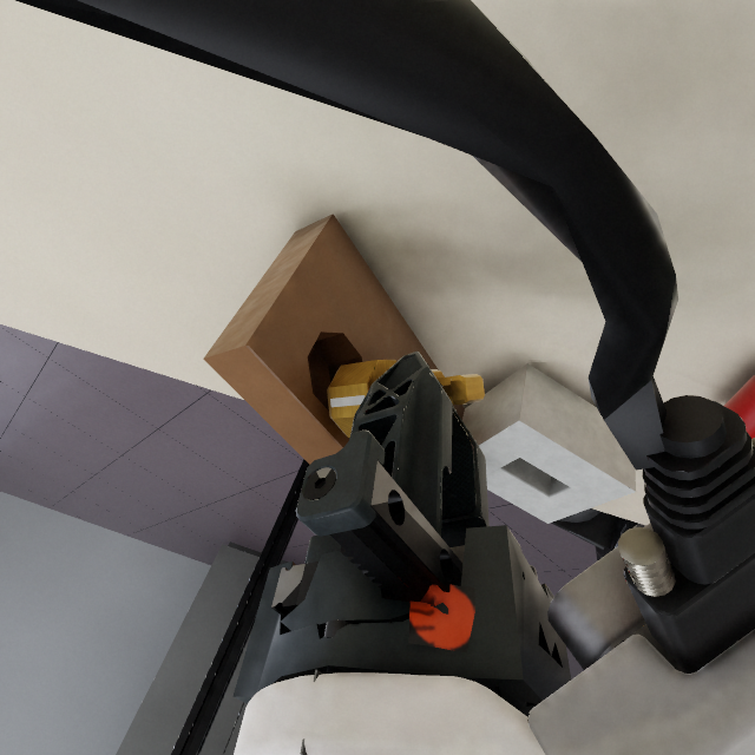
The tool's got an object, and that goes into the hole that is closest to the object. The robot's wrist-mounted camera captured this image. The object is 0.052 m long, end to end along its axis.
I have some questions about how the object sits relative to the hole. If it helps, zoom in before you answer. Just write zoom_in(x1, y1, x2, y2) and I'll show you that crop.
zoom_in(250, 250, 510, 510)
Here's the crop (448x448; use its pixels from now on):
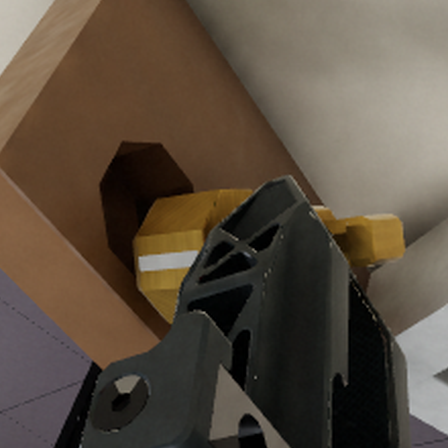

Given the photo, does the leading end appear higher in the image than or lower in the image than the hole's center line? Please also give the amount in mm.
10.5 mm lower

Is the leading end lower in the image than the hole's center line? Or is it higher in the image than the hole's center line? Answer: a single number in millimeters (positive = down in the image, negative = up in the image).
10.5

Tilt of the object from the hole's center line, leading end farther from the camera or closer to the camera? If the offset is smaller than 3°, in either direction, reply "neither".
neither

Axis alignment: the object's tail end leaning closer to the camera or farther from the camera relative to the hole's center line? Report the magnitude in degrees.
0.8° closer

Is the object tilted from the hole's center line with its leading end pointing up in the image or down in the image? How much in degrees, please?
4.0° up

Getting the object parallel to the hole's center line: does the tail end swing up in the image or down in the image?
up

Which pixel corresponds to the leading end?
(168, 260)

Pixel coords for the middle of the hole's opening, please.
(153, 213)

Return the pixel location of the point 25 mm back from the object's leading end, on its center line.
(266, 250)

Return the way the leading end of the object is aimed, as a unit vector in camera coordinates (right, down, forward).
[-0.81, 0.10, 0.58]

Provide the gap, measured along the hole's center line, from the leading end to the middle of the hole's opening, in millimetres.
2.1

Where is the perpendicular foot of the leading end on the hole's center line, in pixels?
(160, 211)

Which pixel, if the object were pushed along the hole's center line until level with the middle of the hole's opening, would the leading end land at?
(161, 262)
